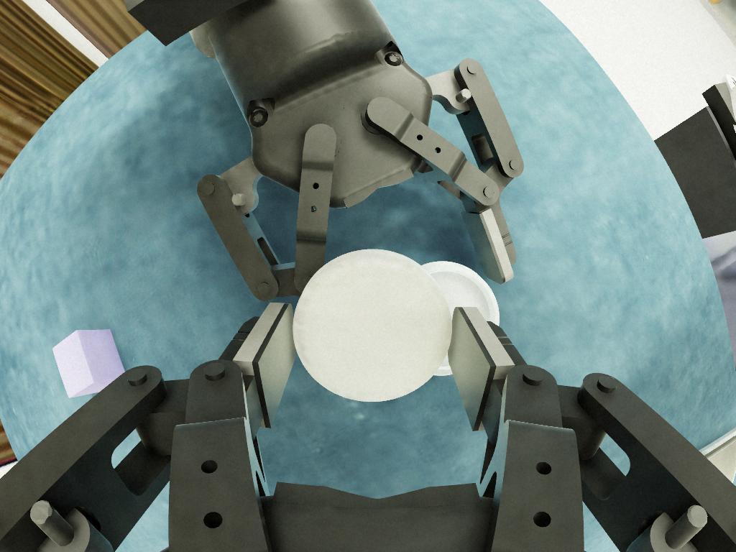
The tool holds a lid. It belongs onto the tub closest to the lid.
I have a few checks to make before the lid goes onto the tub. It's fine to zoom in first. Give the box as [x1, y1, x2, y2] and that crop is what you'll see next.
[200, 150, 570, 520]
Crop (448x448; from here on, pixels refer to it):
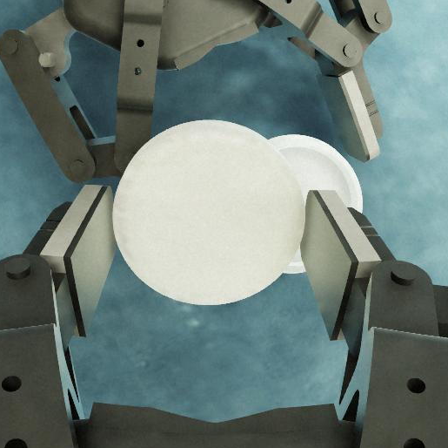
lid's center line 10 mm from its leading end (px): (209, 224)
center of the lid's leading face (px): (208, 211)
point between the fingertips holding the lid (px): (209, 224)
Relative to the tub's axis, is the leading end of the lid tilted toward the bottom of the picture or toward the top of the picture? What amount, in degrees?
18.6° up
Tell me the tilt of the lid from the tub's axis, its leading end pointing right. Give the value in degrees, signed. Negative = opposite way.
-2.4
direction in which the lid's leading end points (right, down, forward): [-0.01, -0.24, 0.97]
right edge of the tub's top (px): (362, 204)
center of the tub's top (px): (300, 205)
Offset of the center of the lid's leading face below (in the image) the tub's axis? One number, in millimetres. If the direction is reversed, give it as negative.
0.8
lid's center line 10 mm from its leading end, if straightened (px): (207, 213)
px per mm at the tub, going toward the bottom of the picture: 3.0
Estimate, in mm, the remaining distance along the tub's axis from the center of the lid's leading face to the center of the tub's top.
Unclear when looking along the axis: about 3 to 17 mm. A side view would help.
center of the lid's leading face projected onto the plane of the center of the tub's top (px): (209, 209)
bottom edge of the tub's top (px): (299, 271)
